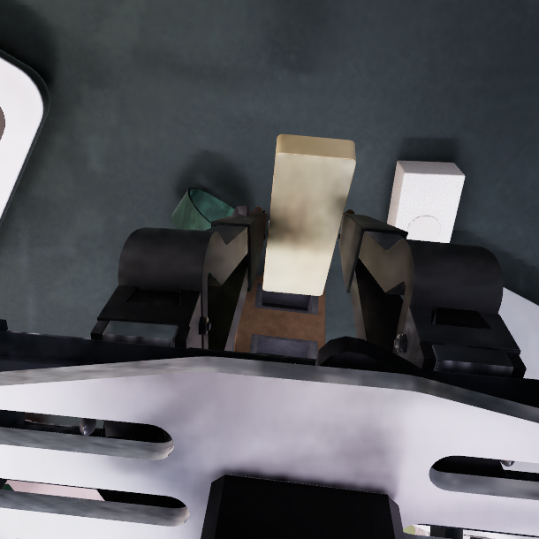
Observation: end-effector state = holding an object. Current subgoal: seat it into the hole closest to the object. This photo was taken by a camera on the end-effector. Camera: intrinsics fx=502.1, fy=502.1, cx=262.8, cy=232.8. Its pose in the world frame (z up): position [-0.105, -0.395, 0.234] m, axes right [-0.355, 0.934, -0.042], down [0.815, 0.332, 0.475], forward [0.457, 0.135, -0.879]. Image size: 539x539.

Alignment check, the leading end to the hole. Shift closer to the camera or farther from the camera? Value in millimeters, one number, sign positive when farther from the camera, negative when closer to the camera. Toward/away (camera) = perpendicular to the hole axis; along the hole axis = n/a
7.6
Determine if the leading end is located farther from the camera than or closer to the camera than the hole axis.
closer
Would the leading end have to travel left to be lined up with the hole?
no
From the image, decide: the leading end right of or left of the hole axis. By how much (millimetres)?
left, 3.1 mm
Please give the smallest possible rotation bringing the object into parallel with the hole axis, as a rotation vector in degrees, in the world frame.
[0, 0, -1]
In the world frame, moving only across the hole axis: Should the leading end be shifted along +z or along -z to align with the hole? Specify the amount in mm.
-z, 6.6 mm
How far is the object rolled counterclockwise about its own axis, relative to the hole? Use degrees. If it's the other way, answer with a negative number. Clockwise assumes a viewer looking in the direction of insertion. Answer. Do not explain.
0.5
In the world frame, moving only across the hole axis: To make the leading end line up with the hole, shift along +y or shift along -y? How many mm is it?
+y, 3.4 mm
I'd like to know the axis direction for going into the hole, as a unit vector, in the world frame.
[0.91, 0.24, -0.35]
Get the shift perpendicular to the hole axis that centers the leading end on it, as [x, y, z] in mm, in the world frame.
[-3.4, 3.4, -6.6]
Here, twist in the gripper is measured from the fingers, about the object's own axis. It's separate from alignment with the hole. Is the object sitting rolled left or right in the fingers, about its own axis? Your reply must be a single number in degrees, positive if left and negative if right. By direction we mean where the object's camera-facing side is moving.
-1.0
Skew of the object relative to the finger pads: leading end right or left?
left
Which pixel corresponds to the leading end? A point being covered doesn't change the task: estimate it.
[292, 284]
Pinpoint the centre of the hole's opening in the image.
[283, 351]
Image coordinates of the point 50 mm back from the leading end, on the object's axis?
[306, 202]
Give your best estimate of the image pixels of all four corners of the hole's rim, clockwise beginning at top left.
[258, 337], [311, 343], [310, 367], [255, 360]
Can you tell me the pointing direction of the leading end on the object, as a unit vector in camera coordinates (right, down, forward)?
[-0.06, 0.66, 0.75]
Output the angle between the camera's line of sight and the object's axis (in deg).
36.0°
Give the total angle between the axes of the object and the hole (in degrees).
1.4°
